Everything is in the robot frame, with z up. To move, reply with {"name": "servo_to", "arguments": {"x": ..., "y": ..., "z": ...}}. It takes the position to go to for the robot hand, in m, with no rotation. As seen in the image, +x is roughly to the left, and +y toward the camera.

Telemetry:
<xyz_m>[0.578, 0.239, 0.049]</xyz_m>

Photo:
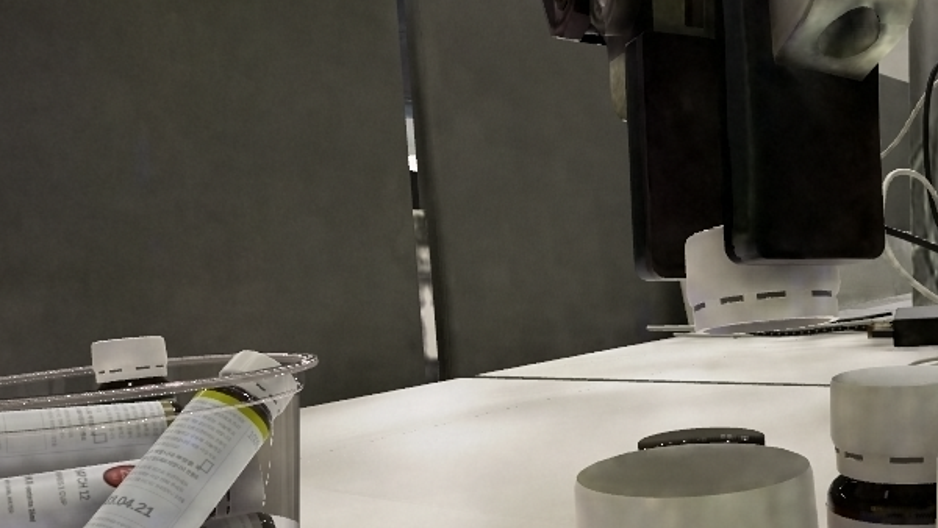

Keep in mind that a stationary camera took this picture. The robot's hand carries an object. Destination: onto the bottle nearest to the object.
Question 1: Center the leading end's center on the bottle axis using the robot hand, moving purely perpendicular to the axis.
{"name": "servo_to", "arguments": {"x": 0.588, "y": 0.239, "z": 0.049}}
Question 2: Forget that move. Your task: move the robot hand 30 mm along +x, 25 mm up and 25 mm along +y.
{"name": "servo_to", "arguments": {"x": 0.608, "y": 0.264, "z": 0.074}}
